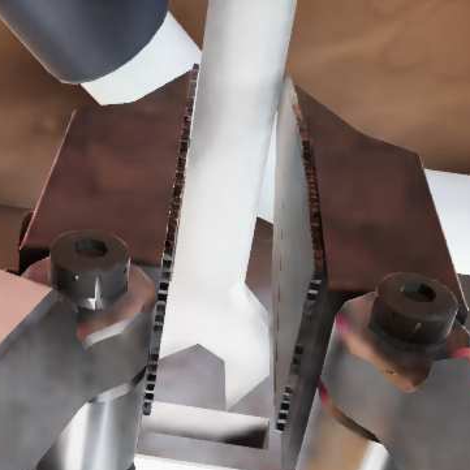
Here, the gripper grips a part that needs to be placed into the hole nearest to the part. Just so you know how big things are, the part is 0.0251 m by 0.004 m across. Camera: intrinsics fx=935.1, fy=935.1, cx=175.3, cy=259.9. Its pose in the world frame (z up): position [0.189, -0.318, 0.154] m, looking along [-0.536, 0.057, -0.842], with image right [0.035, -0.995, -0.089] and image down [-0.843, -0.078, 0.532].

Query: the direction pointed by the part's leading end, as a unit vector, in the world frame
[-1.00, 0.09, -0.03]

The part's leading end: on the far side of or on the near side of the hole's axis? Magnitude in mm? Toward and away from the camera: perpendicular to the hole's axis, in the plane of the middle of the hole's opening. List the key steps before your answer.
Leading end at (187, 398), hole at (184, 421)
Gap along the axis ≈ 1.6 mm
Pushed straight in, it lands at (186, 405)
Its miss has a component of 16.0 px to the far side
Scale that way ≈ 3.95 px/mm
Offset = 16.0 / 3.95 = 4.1 mm
Answer: far side, 4.1 mm

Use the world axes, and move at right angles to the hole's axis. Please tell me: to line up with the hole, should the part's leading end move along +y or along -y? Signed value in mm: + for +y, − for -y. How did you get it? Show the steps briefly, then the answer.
Move right ≈ 0.0 mm, along [-0.08, -1.00, 0.03]
Move to the far side ≈ -4.0 mm, along [0.00, -0.03, -1.00]
y: 0.0 × -1.0 + -4.0 × -0.03 = 0.1 mm
Answer: 0.1

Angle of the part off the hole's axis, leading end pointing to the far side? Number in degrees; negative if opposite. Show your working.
If it were straight, the part would be seen about 49° from end-on
It's seen about 48° from end-on
Its rear end leans 49 - 48 = 1° to the near side, so its leading end points to the far side
Answer: 1

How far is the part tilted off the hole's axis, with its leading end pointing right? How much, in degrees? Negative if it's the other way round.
-1

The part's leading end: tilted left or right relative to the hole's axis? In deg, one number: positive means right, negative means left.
-1

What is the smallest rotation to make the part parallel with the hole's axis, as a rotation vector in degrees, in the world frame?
[0, 1, 0]
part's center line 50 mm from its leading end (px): (232, 138)
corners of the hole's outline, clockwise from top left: (103, 393), (269, 418), (268, 450), (96, 423)
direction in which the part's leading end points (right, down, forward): [-0.12, 0.82, 0.56]
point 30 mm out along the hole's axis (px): (207, 274)
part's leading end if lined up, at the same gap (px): (185, 414)
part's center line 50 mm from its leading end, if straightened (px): (230, 133)
